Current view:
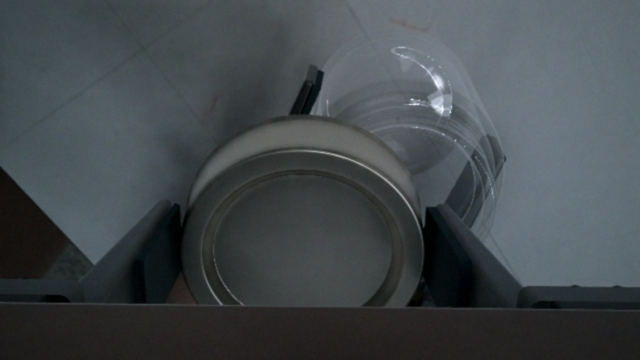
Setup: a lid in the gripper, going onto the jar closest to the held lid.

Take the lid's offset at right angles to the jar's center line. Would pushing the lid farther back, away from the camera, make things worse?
No

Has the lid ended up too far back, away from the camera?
No

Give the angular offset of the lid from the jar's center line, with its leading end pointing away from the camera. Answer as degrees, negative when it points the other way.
0

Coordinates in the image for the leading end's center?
(303, 223)

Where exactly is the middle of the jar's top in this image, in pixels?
(403, 209)

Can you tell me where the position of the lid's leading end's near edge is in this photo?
(302, 113)

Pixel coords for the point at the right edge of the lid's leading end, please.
(420, 223)

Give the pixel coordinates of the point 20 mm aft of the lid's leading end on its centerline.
(302, 260)

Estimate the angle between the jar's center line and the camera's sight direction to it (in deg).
30 degrees

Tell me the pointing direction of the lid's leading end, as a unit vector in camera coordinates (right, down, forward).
[-0.01, -0.45, 0.89]

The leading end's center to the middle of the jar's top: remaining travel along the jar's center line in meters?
0.0129 m

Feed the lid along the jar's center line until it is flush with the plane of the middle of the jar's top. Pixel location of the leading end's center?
(307, 203)

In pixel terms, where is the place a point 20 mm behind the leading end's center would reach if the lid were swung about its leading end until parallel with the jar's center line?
(297, 259)
